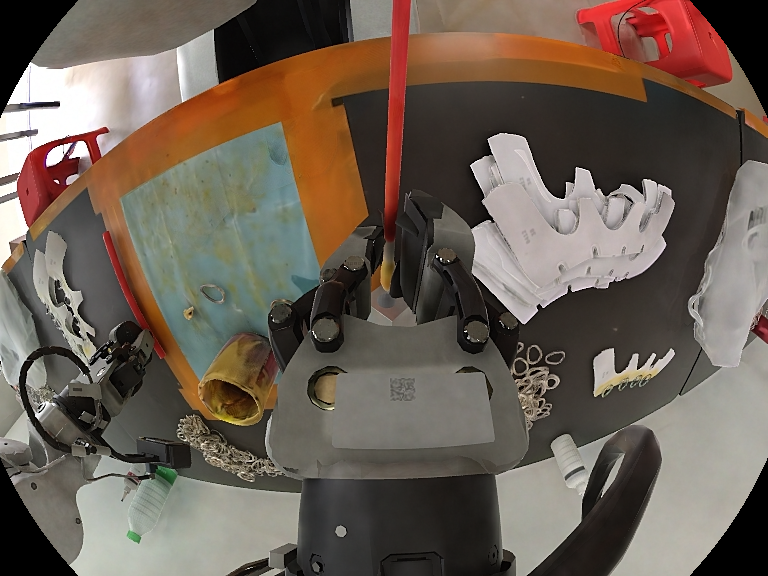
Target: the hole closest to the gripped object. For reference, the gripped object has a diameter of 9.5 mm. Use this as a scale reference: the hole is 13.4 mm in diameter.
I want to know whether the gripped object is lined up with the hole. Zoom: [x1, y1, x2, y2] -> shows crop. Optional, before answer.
[320, 230, 420, 330]
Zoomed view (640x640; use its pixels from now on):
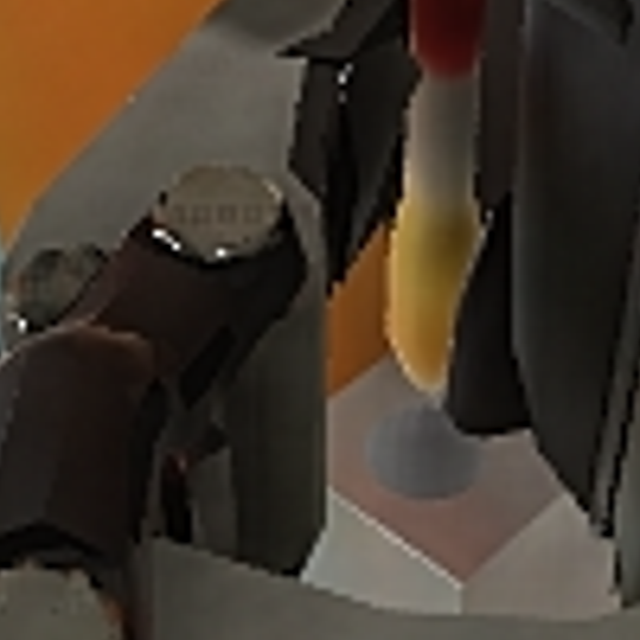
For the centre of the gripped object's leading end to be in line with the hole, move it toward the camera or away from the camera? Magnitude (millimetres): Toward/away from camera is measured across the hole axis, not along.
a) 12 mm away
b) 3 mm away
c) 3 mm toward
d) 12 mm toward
c
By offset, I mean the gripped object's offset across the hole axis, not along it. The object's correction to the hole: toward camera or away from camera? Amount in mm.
Toward camera, 3 mm.
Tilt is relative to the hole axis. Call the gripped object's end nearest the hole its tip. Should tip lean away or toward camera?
toward
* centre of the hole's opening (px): (426, 452)
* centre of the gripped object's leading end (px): (429, 392)
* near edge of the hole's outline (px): (424, 500)
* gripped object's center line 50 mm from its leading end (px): (448, 47)
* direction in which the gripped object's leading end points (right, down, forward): [-0.02, 0.61, 0.80]
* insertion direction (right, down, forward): [-0.02, 0.69, 0.73]
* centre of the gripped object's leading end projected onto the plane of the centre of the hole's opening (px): (428, 428)
